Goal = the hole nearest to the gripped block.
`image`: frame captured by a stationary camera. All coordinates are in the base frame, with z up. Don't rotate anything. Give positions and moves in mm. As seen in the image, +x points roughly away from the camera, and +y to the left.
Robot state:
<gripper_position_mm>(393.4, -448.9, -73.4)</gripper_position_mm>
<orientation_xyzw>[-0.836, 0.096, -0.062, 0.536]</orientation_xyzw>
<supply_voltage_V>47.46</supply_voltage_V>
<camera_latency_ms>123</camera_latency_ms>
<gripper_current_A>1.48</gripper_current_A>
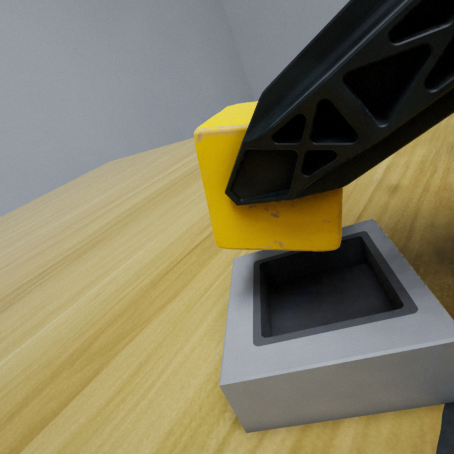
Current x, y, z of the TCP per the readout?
(393.4, -448.9, -73.4)
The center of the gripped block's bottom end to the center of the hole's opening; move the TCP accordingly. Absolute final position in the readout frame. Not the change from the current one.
(385.4, -454.7, -97.3)
